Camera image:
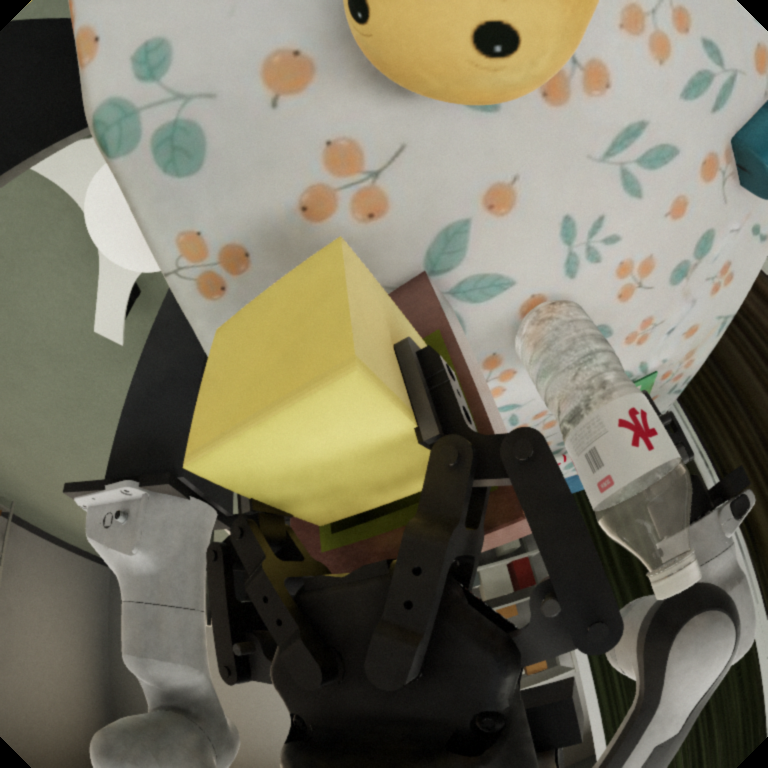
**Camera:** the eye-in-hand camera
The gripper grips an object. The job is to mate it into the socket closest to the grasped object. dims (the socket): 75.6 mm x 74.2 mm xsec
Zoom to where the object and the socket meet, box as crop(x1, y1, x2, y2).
crop(130, 240, 560, 670)
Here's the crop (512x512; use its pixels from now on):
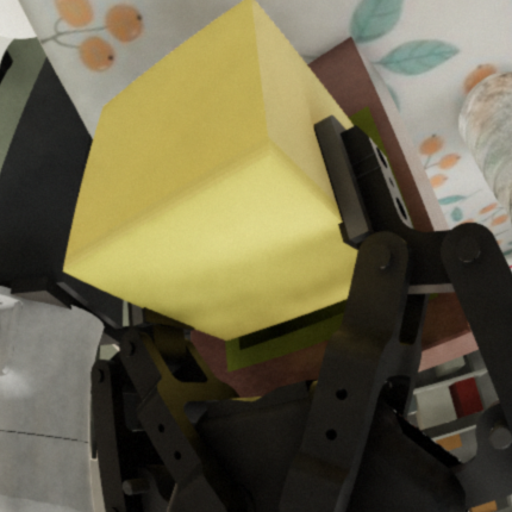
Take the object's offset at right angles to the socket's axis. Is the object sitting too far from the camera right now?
No
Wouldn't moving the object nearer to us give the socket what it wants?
No
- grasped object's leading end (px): [293, 231]
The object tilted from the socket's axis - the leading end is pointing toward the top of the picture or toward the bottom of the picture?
down
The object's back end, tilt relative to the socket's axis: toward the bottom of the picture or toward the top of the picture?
up
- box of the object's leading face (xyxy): [221, 126, 401, 341]
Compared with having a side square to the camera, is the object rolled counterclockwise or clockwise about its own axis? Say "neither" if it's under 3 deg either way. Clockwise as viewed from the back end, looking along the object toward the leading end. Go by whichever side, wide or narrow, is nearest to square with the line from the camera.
clockwise
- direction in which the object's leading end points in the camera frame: [0.53, 0.51, 0.68]
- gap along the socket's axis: 10.7 mm
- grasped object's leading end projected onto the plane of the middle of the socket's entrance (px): [308, 240]
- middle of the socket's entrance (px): [300, 237]
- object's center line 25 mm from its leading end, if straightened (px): [250, 205]
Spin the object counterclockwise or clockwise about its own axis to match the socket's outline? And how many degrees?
0.2 deg counterclockwise
